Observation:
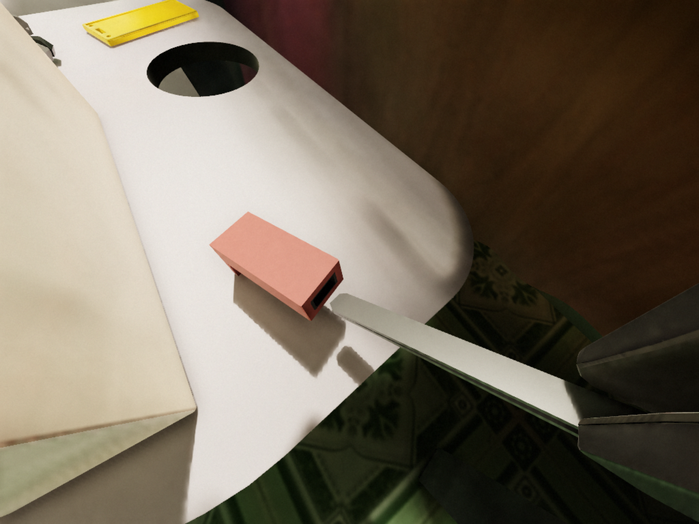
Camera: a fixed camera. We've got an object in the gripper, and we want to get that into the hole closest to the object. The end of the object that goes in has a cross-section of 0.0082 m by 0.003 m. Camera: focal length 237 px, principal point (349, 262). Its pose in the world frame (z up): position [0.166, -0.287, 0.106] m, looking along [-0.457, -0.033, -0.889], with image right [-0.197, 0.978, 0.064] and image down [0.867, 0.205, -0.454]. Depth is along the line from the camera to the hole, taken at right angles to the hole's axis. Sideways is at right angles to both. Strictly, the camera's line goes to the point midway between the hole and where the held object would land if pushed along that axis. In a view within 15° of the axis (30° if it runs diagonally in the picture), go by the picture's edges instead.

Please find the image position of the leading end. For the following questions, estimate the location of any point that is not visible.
(334, 300)

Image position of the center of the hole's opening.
(324, 291)

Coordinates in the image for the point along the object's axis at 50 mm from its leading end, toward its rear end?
(497, 375)

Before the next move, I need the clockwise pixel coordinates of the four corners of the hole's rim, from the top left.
(333, 275), (335, 283), (316, 307), (312, 300)

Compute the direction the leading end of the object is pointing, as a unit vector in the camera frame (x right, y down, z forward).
[-0.77, -0.24, 0.59]

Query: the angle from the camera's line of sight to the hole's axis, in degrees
66°

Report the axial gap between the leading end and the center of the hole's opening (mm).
3.3 mm

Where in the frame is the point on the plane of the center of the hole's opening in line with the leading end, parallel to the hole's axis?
(327, 295)

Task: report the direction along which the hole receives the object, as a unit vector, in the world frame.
[-0.38, -0.90, -0.20]

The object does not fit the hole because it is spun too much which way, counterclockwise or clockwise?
clockwise

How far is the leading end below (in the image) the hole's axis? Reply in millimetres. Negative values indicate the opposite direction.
0.9

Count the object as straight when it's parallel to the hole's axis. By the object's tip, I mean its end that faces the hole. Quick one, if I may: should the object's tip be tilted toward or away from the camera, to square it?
Toward

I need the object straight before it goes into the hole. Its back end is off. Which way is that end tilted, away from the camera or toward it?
Toward the camera.

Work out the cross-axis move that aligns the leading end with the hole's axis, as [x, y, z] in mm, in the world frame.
[-0.1, -0.8, 4.0]

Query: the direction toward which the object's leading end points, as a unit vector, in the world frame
[-0.33, -0.82, -0.47]

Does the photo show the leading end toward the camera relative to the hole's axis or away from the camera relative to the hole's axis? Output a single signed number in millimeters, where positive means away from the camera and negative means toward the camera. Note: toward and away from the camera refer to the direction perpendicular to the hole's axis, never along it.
4.0

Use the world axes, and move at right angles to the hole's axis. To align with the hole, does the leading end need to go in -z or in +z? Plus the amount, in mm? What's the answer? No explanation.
+z, 4.0 mm

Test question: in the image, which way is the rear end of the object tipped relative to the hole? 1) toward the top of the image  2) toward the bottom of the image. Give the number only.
1

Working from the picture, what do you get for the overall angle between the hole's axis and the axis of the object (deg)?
16°
